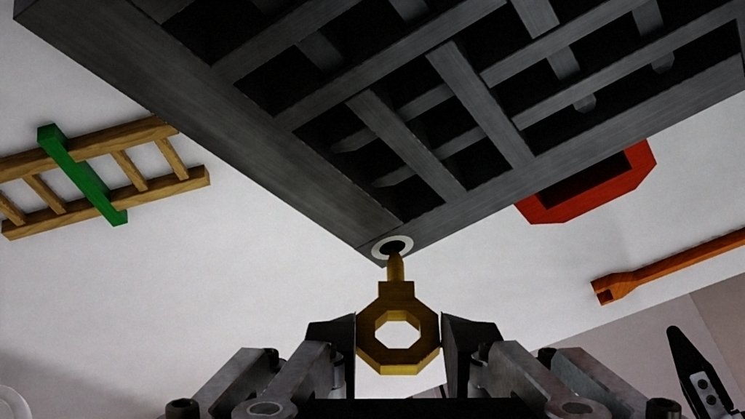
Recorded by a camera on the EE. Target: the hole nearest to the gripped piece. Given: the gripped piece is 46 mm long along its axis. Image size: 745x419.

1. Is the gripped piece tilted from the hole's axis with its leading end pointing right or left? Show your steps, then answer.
Leading end at (394, 254)
30 mm back along its center line: (397, 327)
If it were straight, that would be at (417, 333)
The difference has a component of 17.5 px left
At about 3.14 px/mm, that's 17.5 / 3.14 = 5.6 mm
Its back end leans asin(5.6 / 30) = 11° that way, so its leading end points right
Answer: Right
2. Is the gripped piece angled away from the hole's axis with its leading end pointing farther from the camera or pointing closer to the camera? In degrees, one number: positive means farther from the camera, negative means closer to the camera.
12
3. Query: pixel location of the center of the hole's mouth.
(392, 247)
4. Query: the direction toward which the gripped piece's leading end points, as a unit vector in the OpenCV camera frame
[0.00, -0.72, 0.69]
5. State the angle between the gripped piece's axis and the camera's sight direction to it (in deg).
50 degrees
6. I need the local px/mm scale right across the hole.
2.9
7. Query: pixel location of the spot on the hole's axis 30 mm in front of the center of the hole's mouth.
(414, 325)
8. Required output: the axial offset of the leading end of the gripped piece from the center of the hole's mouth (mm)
3.0 mm
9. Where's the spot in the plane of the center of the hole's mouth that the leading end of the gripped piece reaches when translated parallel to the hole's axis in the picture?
(392, 247)
